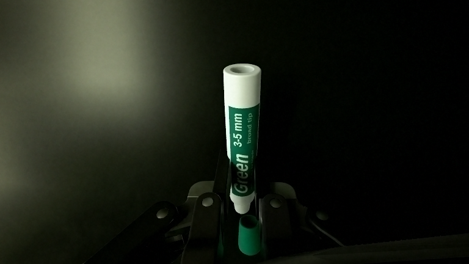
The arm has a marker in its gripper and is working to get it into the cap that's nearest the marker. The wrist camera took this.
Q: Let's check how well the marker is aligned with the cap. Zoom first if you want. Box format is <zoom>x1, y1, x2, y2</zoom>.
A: <zoom>190, 150, 290, 250</zoom>
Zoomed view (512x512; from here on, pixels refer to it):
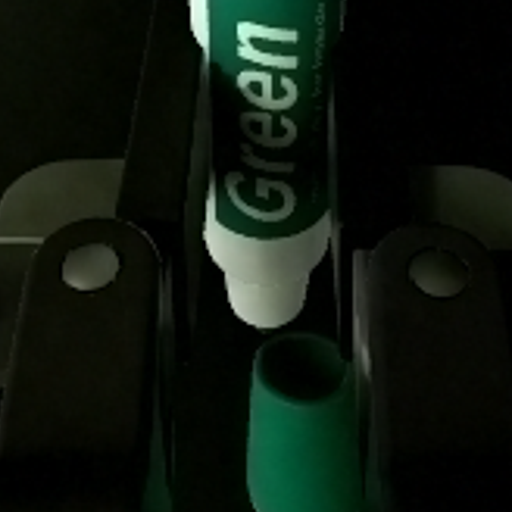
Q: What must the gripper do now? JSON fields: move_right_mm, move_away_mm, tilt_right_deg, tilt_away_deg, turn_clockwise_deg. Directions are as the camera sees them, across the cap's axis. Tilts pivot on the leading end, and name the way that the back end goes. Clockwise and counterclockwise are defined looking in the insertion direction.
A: {"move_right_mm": 5.7, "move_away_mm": -0.1, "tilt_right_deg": 0, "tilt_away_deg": 18, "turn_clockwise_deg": 0}
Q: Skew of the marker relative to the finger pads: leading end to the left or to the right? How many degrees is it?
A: Left, 0.4 deg
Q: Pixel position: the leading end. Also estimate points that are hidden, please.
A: [266, 324]
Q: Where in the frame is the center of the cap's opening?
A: [304, 365]
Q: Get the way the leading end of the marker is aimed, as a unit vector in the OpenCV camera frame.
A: [0.02, 0.82, 0.58]
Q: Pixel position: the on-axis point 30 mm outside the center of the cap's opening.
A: [306, 192]
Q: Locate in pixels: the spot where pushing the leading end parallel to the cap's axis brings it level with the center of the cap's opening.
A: [266, 363]
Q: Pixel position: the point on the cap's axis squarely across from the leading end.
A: [304, 325]
